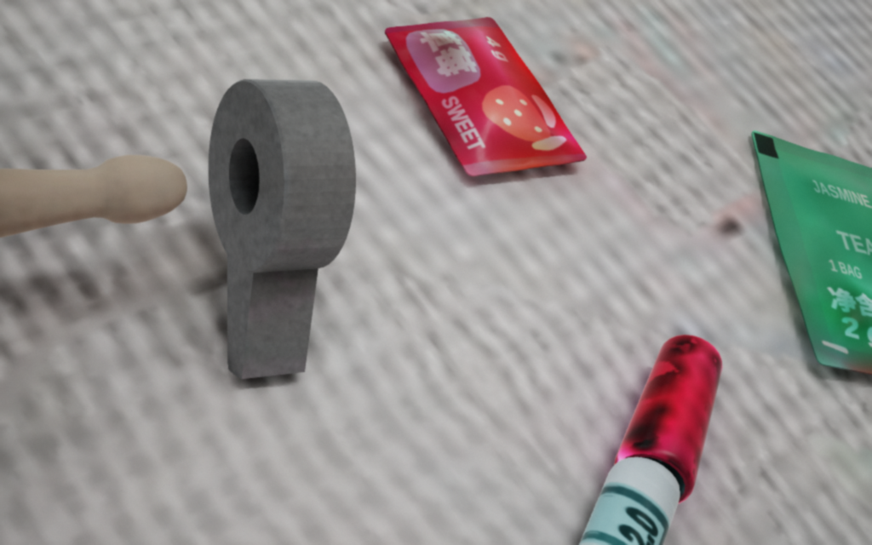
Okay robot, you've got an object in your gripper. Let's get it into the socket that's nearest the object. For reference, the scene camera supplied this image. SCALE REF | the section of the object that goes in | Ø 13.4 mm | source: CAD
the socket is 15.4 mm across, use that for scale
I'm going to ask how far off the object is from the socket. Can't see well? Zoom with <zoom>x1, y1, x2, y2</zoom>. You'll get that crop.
<zoom>0, 40, 320, 360</zoom>
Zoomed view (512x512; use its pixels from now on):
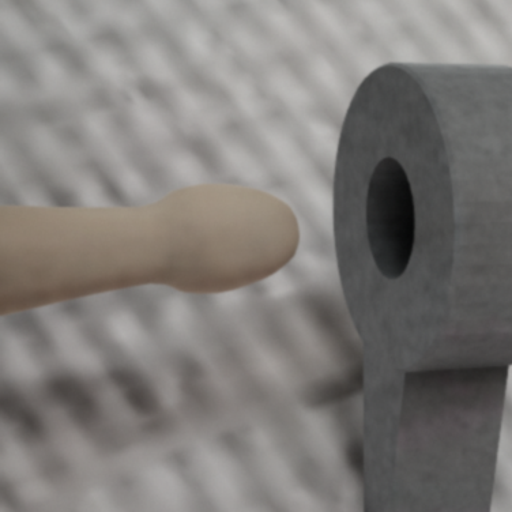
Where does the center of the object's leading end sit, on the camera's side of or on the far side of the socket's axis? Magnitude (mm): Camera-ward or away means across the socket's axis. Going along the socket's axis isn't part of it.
far side, 3.4 mm
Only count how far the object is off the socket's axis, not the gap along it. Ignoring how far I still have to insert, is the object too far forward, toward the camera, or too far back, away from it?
It's too far back.
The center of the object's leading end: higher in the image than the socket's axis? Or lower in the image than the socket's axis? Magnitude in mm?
lower, 1.1 mm
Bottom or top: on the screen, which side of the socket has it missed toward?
bottom
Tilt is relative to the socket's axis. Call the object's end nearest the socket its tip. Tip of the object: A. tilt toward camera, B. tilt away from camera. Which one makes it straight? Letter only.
B
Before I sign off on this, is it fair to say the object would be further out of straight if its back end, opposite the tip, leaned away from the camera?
Yes
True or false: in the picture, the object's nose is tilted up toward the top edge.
True
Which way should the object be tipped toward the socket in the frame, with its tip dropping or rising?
dropping
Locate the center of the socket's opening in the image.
(389, 218)
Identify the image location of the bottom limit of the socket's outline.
(392, 279)
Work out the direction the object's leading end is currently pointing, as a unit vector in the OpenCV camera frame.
[0.88, -0.13, 0.46]
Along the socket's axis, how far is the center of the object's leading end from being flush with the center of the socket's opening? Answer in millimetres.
11.2 mm
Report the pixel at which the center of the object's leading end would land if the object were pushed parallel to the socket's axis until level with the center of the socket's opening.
(379, 227)
